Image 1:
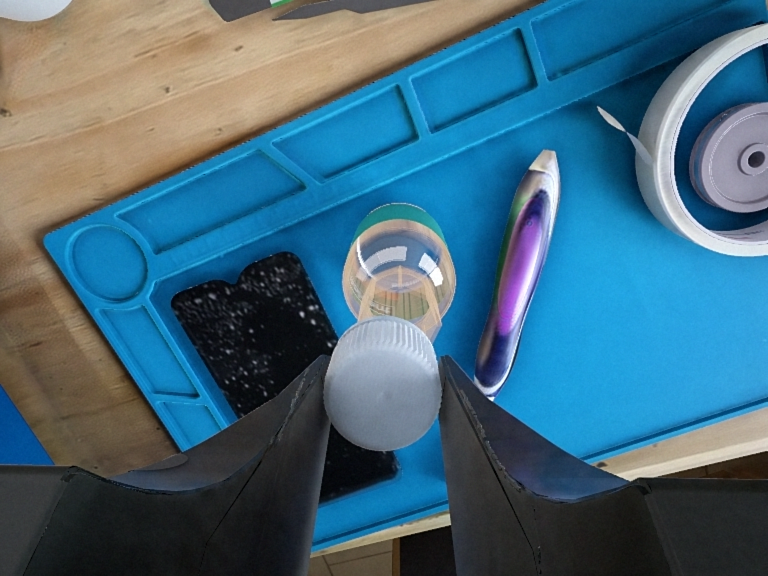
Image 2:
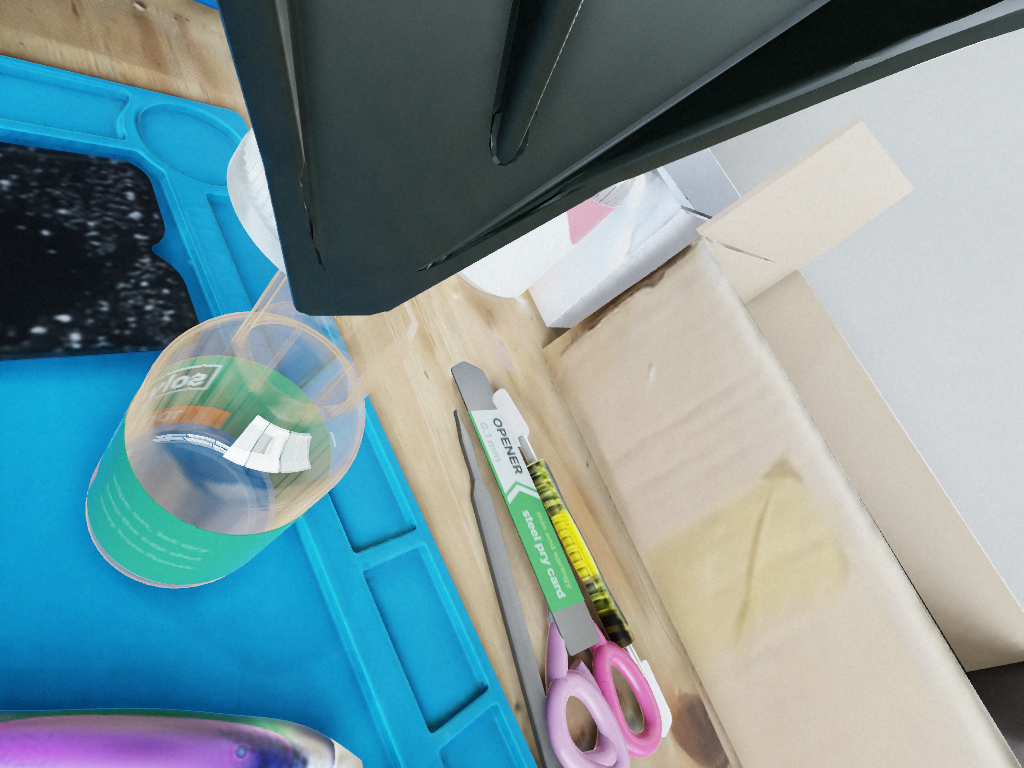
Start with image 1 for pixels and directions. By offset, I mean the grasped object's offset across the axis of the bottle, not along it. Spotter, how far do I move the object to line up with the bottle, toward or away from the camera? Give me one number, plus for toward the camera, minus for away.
+9.3 mm
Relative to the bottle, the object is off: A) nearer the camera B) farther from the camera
B
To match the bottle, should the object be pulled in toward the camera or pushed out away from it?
Pulled in
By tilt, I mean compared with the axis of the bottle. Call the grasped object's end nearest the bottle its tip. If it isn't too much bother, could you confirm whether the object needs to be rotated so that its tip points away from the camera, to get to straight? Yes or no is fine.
No
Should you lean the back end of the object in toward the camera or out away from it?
away
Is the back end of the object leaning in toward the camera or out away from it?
toward
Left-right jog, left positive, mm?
-4.4 mm
